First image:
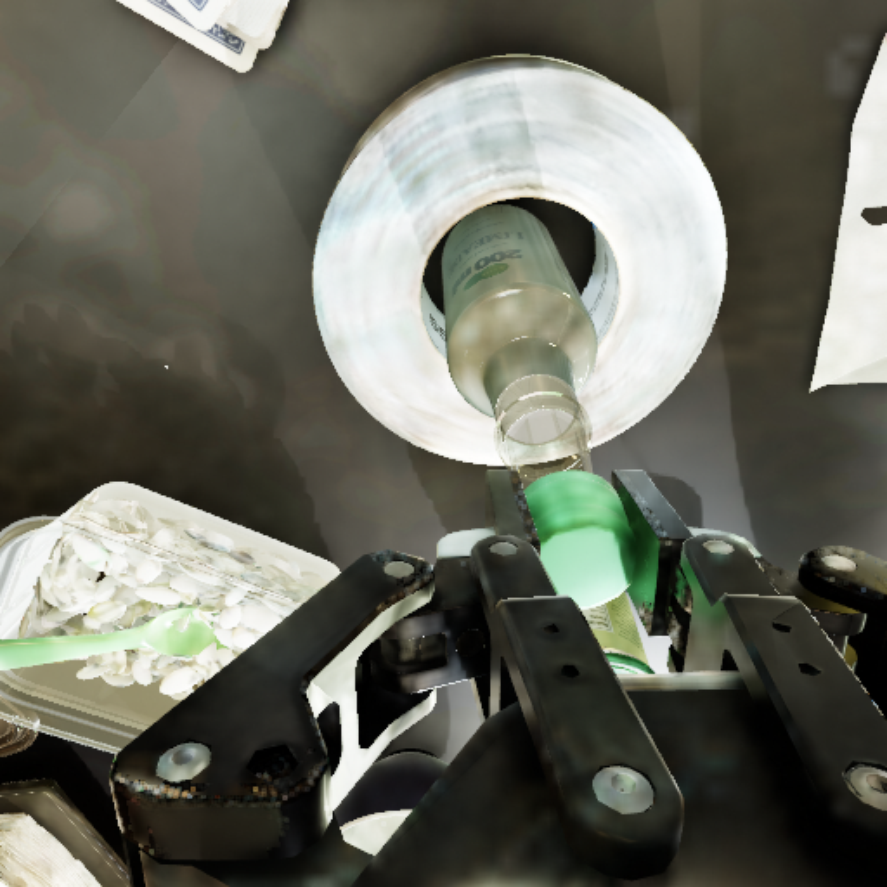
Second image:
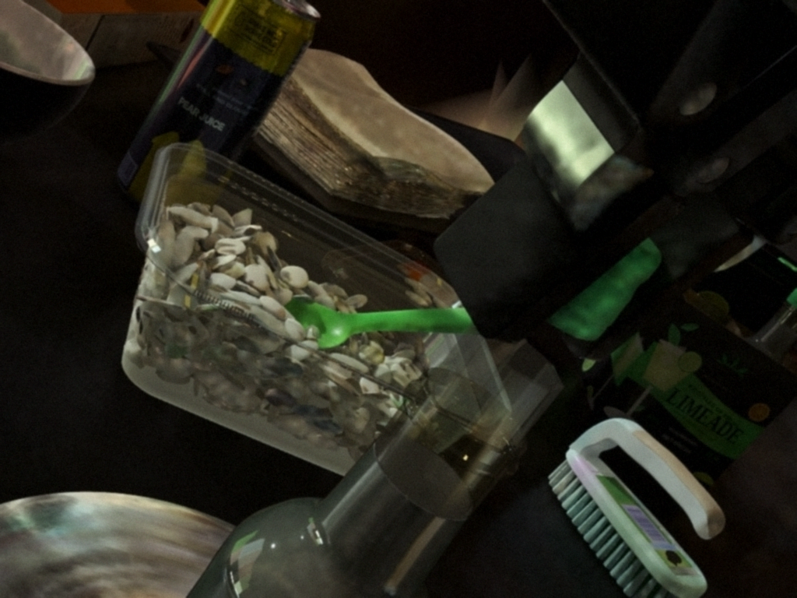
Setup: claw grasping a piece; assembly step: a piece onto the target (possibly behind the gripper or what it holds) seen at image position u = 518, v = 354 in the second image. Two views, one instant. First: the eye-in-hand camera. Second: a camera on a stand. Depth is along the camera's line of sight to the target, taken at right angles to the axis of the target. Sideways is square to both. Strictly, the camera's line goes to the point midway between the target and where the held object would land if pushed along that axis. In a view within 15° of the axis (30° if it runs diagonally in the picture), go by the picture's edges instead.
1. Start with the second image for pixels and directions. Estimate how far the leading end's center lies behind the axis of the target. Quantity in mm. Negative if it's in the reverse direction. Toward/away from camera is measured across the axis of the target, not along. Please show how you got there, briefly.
The second image: leading end at (540, 295), target at (518, 354)
The first image: leading end at (566, 514), target at (553, 476)
Let g be the gap along the axis, d the offset away from the second image's camera, and s the offset to the right in the second image
s ≈ -3.3 mm
In the second image it looks 10.8 mm out along the axis: 0.96 g + 0.29 d = 10.8
In the first image it looks 0.7 mm across the axis (right is positive): -0.97 d - 0.23 s = 0.7
Solving: g = 11.2 mm, d = 0.1 mm
=> +0.1
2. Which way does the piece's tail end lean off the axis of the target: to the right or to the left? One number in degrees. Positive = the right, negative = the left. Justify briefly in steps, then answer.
Leading end at (540, 295)
10 mm back along its center line: (575, 251)
If it were straight, that would be at (574, 250)
The difference has a component of 0.7 px to the right
At about 5.75 px/mm, that's 0.7 / 5.75 = 0.1 mm
Its tail end leans asin(0.1 / 10) = 1° that way, so its leading end points to the left
=> +1
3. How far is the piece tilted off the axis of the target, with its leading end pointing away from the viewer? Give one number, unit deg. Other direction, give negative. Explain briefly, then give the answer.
Leading end at (540, 295)
10 mm back along its center line: (575, 251)
If it were straight, that would be at (574, 250)
The difference has a component of 0.1 px toward the viewer
At about 1.01 px/mm, that's 0.1 / 1.01 = 0.1 mm
Its tail end leans asin(0.1 / 10) = 1° that way, so its leading end points away from the viewer
=> +1
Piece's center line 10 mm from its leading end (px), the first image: (573, 542)
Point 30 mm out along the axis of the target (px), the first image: (574, 560)
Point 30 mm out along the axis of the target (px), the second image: (620, 222)
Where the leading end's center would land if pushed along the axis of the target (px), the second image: (504, 343)
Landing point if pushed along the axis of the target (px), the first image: (558, 485)
